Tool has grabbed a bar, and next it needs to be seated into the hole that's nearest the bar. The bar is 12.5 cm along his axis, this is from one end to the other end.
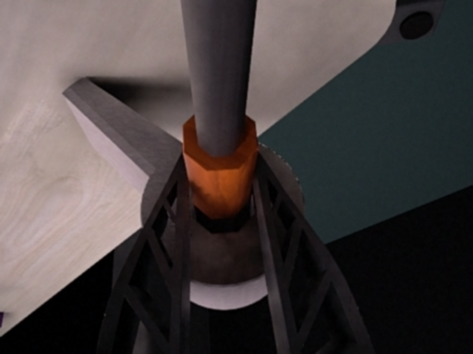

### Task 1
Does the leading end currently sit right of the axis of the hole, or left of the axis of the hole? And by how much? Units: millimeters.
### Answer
left, 0.5 mm
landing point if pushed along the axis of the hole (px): (220, 194)

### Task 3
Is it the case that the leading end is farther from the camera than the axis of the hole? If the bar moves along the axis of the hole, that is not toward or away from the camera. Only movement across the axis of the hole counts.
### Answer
yes

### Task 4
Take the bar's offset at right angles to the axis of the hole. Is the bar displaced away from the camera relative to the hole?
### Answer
Yes
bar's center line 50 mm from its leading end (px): (219, 111)

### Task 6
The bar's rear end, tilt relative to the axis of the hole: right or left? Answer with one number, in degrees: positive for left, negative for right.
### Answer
-1.0

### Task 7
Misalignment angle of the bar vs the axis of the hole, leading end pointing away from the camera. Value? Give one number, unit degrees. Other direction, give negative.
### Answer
5.9

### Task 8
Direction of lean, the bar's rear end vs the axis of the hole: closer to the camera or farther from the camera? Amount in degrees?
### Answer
closer, 5.9°
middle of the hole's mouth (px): (222, 203)
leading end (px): (220, 192)
